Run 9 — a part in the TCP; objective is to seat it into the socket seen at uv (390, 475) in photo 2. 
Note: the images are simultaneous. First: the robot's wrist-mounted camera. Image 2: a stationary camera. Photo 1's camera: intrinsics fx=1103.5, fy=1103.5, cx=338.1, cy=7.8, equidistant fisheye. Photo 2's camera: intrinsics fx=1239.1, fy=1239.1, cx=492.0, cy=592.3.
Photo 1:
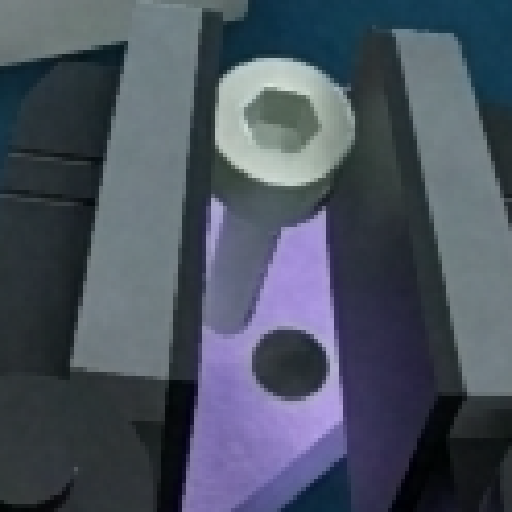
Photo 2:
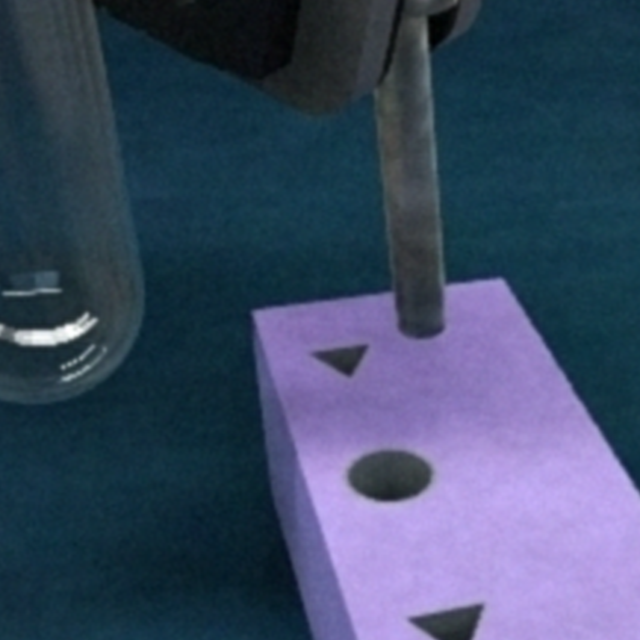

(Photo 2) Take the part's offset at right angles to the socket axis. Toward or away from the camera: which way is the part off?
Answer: Away from the camera
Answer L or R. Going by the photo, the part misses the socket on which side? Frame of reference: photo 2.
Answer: R
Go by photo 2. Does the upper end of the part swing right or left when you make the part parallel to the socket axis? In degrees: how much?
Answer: right, 3°
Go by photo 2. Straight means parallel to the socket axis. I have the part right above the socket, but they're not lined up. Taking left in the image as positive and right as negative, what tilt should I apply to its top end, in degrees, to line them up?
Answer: -3°
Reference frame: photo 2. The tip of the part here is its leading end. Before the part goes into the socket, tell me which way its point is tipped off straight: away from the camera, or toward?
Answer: Toward
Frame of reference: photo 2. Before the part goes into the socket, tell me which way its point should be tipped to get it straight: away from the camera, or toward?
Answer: Away
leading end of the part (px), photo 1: (226, 314)
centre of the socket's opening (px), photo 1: (290, 363)
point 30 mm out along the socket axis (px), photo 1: (337, 247)
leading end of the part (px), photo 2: (422, 328)
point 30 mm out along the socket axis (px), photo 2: (380, 229)
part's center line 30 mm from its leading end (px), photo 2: (399, 48)
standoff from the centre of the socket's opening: 14.0 mm
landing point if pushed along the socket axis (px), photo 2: (424, 431)
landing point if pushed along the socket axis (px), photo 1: (213, 362)
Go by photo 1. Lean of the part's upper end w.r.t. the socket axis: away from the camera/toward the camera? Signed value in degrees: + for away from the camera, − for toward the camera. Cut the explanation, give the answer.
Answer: -4
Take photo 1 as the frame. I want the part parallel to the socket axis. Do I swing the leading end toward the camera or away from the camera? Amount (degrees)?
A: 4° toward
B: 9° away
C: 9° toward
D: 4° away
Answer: A
